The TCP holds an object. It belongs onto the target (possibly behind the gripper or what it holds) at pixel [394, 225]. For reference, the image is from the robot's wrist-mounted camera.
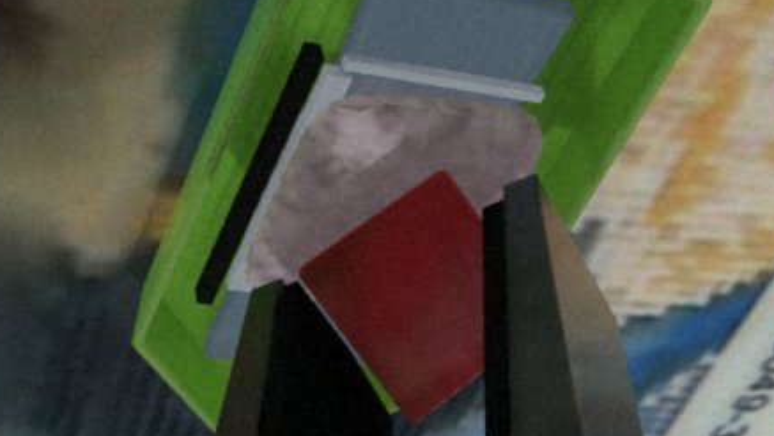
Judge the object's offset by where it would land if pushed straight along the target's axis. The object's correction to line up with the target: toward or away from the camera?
Toward

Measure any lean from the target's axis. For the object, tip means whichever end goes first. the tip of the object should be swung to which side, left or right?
left

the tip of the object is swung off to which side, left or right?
right

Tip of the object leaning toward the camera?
No

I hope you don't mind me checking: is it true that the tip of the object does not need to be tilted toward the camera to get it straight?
No

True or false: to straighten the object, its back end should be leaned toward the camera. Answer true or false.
false

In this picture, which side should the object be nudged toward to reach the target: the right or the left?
It should be nudged toward the left.
